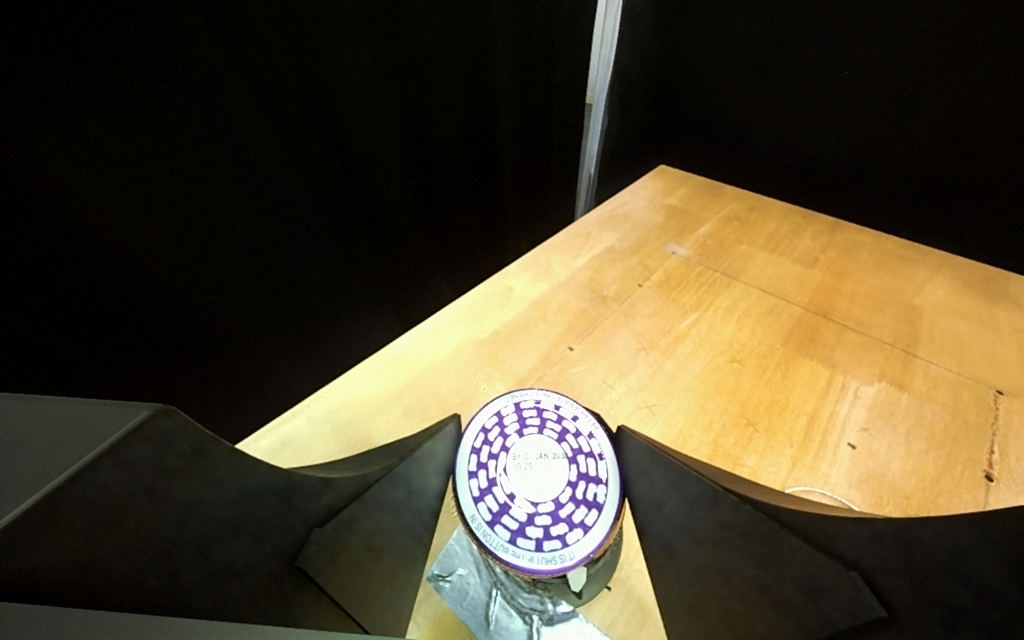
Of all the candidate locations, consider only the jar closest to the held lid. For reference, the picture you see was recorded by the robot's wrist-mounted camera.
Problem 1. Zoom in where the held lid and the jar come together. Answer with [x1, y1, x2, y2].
[370, 250, 760, 640]
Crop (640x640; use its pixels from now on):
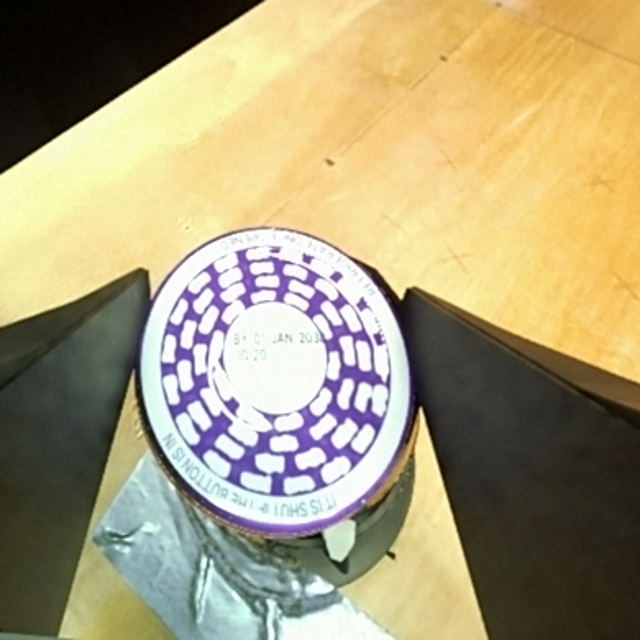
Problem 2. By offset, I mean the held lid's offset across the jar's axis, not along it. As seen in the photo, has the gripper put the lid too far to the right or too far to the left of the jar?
It has put it too far to the left.
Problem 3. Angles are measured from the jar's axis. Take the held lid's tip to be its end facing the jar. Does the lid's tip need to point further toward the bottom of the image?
Yes
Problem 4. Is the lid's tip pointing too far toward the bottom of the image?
No
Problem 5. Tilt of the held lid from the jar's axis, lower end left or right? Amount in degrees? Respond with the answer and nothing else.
6° left
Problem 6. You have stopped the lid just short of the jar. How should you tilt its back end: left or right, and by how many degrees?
Left, 6°
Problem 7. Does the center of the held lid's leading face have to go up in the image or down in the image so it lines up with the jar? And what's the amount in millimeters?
5.2 mm up
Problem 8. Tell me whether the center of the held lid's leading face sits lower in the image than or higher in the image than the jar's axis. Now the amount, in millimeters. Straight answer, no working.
5.2 mm lower
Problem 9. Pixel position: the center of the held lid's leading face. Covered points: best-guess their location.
[271, 361]
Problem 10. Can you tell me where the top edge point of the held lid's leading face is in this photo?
[266, 234]
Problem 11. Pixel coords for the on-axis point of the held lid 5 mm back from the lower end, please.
[274, 356]
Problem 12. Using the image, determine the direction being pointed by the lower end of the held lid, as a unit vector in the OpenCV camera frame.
[-0.06, 0.61, 0.79]
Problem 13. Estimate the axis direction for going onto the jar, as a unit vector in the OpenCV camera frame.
[0.05, 0.64, 0.76]
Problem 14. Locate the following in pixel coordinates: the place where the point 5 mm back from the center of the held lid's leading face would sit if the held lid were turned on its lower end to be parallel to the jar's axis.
[271, 356]
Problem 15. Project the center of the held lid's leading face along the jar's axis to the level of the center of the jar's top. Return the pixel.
[271, 369]
